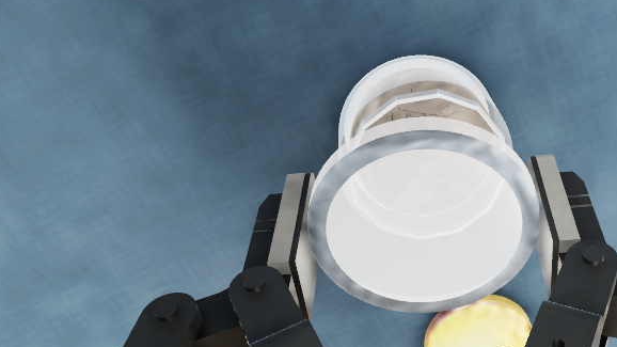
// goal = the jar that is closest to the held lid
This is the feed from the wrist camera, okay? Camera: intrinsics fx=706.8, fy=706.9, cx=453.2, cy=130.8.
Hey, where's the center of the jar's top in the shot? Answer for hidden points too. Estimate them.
(428, 170)
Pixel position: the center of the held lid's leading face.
(424, 214)
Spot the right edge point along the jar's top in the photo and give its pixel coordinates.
(508, 150)
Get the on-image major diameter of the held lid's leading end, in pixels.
226
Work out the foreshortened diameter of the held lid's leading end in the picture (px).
179
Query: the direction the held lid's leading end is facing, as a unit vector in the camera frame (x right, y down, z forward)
[-0.07, -0.52, 0.85]
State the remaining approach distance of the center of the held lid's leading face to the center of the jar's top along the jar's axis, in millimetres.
45.1 mm
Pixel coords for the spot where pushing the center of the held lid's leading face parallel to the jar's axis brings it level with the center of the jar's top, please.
(408, 144)
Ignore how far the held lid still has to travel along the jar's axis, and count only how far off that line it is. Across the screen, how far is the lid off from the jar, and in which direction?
4.5 mm to the left
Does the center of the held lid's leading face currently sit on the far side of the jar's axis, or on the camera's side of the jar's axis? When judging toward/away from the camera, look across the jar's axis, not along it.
camera's side
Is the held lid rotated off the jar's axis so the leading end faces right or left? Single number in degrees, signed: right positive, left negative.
6
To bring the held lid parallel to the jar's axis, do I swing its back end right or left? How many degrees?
6° right
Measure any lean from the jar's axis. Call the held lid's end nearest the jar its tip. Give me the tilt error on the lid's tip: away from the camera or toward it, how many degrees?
Toward the camera, 6°
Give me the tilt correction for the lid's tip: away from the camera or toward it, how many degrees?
Away from the camera, 6°
